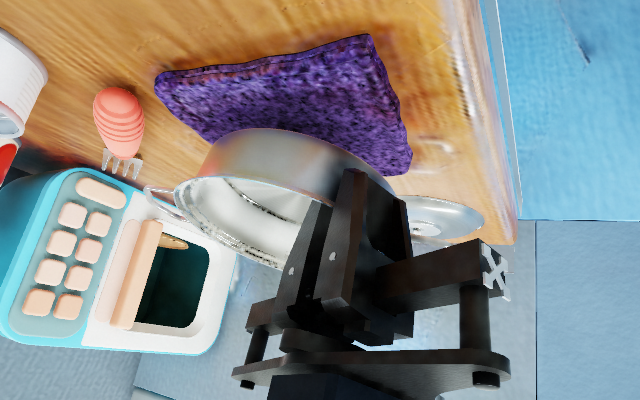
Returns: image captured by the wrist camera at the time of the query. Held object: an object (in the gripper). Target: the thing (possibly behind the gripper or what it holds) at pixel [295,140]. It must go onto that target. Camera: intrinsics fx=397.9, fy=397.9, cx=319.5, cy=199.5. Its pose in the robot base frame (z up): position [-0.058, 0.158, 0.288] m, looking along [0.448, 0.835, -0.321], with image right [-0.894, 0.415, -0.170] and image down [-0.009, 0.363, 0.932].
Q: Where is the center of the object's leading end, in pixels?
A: (304, 186)
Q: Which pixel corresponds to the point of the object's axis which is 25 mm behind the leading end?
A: (287, 233)
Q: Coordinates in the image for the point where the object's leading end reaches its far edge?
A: (294, 220)
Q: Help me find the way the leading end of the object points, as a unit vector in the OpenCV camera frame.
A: [0.29, -0.86, 0.43]
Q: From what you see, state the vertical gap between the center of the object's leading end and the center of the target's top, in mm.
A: 28 mm
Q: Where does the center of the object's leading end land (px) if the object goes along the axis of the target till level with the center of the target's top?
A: (314, 135)
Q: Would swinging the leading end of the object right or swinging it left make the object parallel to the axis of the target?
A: Left
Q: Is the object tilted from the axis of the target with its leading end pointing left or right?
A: Right
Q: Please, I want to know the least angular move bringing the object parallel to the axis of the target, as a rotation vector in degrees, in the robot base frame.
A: [-10, -3, 0]
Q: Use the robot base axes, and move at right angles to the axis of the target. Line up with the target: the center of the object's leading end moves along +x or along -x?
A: +x
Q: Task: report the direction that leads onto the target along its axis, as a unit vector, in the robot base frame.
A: [0.00, 0.00, -1.00]
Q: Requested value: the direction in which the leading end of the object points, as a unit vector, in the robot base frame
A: [-0.06, 0.17, -0.98]
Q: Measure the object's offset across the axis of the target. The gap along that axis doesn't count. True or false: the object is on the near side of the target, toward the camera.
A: True
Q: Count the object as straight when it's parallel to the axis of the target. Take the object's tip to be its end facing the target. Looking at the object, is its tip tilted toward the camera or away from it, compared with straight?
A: away
